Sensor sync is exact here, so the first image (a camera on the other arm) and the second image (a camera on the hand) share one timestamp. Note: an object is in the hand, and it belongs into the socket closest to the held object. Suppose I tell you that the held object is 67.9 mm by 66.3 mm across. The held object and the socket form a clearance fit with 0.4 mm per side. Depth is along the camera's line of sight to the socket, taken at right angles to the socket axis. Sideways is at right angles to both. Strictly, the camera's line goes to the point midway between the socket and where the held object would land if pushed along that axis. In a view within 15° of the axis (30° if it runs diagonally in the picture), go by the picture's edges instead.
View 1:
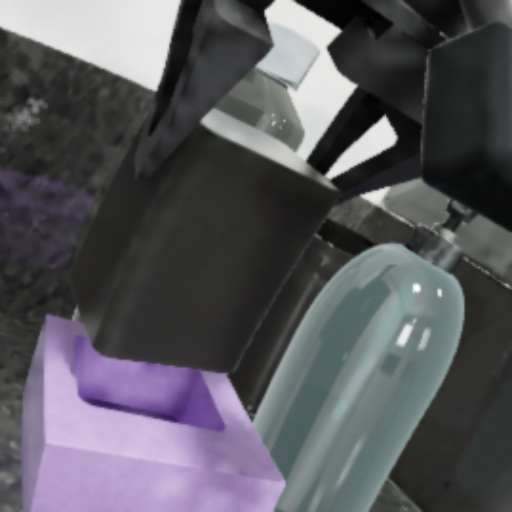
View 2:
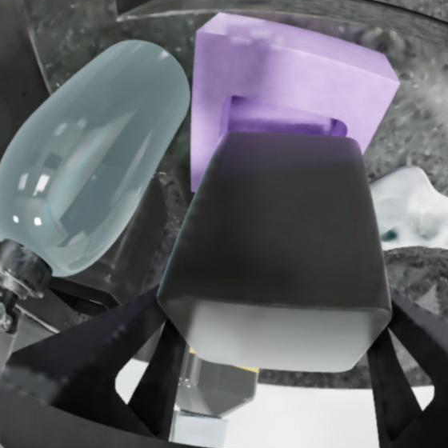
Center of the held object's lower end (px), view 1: (148, 323)
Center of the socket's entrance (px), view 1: (145, 380)
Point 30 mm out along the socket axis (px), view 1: (171, 317)
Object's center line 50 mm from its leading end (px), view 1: (203, 214)
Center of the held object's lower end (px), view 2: (287, 187)
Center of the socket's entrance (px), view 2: (275, 154)
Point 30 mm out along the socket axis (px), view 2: (269, 191)
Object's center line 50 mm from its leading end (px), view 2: (280, 266)
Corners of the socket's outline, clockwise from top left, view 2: (223, 93), (351, 123), (314, 202), (215, 181)
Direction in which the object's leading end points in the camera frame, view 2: [0.07, -0.72, 0.69]
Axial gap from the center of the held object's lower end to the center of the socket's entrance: 25.2 mm
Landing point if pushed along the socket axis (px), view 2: (291, 156)
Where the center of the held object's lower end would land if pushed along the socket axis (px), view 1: (127, 377)
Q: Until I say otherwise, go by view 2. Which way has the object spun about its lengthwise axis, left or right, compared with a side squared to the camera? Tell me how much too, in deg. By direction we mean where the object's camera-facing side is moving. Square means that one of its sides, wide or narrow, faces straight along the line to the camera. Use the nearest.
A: Left, 3°
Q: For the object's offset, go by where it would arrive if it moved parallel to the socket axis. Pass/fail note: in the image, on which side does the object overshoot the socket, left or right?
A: Right
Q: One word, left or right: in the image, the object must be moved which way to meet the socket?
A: left
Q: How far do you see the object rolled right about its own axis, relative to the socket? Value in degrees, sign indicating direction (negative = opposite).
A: -13
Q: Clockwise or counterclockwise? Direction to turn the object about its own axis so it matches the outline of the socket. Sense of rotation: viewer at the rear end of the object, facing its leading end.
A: Clockwise
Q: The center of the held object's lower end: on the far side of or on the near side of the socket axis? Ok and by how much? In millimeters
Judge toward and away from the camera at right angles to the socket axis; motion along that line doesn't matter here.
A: Far side, 0.3 mm
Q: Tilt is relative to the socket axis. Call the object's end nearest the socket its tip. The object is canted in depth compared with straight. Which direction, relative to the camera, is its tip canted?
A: Away from the camera
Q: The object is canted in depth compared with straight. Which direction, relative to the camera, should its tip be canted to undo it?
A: Toward the camera
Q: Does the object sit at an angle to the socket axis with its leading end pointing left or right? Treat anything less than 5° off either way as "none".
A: none
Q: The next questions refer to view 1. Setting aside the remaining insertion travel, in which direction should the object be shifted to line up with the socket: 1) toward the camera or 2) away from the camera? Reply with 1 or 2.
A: 2
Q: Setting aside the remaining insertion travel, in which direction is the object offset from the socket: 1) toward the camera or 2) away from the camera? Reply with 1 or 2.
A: 1
